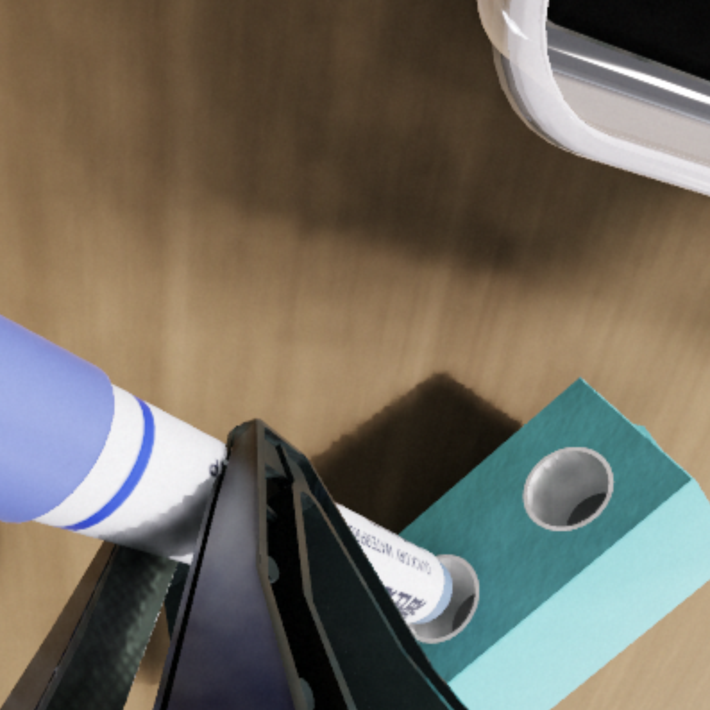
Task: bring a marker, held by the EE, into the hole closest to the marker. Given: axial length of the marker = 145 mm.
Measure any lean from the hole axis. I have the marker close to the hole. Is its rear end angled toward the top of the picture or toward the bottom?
Bottom
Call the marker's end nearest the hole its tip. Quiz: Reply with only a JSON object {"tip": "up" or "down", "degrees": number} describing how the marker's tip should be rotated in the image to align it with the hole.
{"tip": "down", "degrees": 4}
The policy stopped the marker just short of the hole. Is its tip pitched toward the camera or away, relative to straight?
Its tip is pitched away from the camera.
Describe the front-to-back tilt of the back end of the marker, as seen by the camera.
Leaning toward the camera
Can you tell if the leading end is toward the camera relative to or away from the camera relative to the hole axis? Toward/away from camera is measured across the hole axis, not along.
Away
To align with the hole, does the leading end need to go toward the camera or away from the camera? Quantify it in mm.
Toward, 2.1 mm
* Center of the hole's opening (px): (437, 597)
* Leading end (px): (422, 590)
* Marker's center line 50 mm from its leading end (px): (308, 546)
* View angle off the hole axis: 32°
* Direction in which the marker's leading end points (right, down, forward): [0.48, 0.43, 0.76]
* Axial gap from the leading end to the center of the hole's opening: 3.6 mm
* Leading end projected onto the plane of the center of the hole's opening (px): (430, 595)
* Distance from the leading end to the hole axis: 2.1 mm
